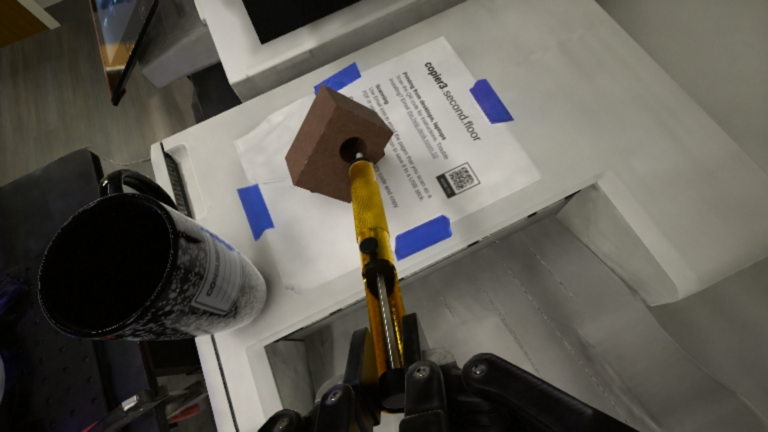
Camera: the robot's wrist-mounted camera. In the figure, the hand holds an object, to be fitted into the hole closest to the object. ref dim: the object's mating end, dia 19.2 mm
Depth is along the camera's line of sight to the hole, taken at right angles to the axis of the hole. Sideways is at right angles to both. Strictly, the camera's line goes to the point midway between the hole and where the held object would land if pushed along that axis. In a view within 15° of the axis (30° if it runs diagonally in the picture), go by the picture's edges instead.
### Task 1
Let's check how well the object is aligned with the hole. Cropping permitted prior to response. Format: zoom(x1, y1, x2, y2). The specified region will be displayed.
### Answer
zoom(320, 100, 420, 200)
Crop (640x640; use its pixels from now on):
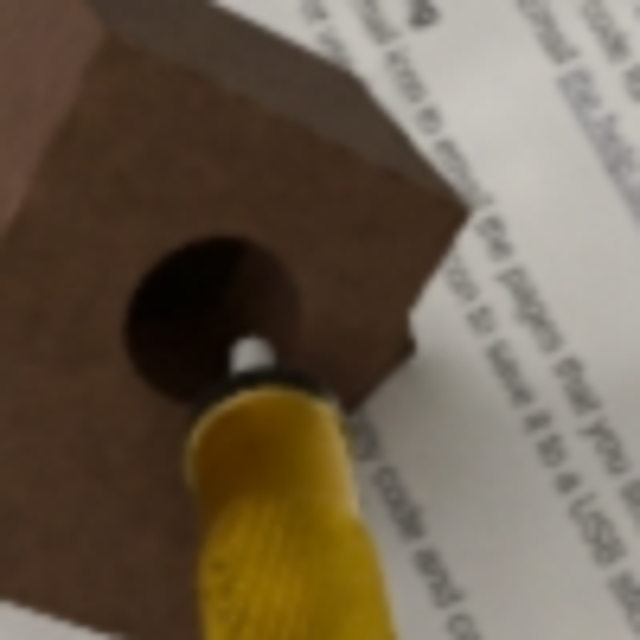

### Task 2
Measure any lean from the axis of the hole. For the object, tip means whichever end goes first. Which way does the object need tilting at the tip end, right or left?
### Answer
Left

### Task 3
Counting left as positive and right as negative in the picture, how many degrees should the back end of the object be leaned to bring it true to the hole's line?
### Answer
-12°

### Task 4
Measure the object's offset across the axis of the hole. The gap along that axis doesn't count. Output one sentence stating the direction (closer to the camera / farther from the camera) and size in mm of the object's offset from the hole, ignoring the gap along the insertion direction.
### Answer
The object is 6.1 mm farther from the camera.

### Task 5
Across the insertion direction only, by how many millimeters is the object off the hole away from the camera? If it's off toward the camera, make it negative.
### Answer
+6.1 mm

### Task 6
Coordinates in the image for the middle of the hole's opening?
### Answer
(214, 322)

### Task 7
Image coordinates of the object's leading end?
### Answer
(251, 355)

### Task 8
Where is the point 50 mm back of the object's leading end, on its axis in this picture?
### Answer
(292, 597)

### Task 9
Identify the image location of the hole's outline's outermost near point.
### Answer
(169, 253)

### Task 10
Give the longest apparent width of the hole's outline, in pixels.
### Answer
185 px

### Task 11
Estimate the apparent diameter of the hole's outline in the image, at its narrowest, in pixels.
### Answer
160 px

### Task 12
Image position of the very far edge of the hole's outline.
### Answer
(256, 388)

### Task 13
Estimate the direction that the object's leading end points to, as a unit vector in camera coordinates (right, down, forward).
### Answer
[-0.14, -0.65, 0.75]

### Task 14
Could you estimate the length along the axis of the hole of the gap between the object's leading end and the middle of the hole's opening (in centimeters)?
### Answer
0.11 cm

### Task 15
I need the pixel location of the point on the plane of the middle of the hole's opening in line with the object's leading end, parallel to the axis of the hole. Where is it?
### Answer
(248, 351)

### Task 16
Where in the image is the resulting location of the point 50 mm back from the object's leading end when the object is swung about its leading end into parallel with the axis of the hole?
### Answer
(389, 571)

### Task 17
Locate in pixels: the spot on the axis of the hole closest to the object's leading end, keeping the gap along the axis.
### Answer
(216, 326)
